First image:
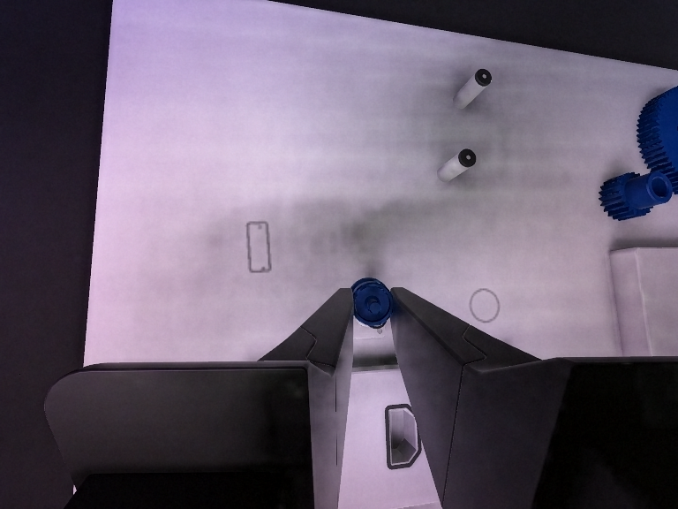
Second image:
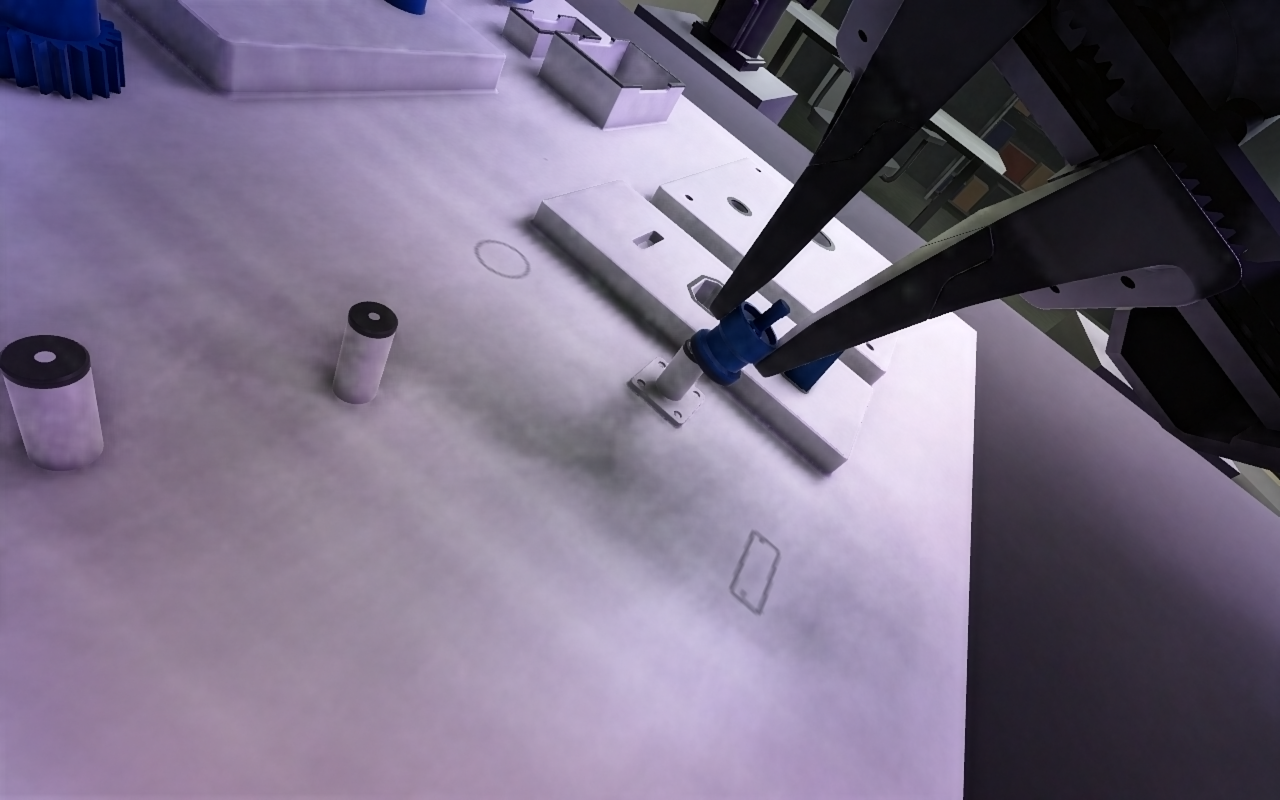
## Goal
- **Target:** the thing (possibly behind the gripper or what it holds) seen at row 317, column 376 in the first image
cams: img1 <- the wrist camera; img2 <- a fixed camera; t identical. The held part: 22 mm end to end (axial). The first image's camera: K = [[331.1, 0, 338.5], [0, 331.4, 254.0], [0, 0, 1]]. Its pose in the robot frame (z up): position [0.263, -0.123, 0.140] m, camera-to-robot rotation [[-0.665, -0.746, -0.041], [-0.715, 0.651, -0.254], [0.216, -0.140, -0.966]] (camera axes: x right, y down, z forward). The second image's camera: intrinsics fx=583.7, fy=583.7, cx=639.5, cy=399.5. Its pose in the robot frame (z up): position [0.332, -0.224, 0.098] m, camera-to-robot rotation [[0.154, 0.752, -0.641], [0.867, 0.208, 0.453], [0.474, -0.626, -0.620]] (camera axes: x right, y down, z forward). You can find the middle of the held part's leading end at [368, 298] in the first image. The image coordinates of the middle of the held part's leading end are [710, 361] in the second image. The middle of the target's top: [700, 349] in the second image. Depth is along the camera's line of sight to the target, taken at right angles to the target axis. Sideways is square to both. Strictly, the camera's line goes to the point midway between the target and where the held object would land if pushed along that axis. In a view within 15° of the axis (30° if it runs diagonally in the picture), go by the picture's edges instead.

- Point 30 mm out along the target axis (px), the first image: [412, 322]
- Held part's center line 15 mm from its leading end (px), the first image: [372, 304]
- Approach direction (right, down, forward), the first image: [-0.22, 0.14, 0.97]
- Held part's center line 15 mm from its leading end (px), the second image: [760, 323]
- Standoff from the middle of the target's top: 3.7 mm
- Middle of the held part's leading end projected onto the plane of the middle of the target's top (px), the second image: [702, 371]
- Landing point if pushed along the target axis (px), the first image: [365, 298]

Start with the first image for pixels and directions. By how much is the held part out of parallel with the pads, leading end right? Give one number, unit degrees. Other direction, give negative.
0

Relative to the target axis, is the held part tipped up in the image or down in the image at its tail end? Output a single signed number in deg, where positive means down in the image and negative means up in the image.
9

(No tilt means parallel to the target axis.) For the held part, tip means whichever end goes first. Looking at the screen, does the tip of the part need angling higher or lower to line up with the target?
Lower

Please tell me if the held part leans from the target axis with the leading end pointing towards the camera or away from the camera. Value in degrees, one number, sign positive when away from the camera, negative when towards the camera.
12

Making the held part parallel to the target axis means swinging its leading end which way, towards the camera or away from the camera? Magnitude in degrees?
Towards, 12°

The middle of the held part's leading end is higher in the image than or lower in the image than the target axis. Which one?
Higher

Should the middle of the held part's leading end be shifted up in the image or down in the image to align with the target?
Down

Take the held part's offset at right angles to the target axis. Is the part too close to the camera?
Yes.

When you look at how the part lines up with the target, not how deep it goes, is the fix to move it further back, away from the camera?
Yes
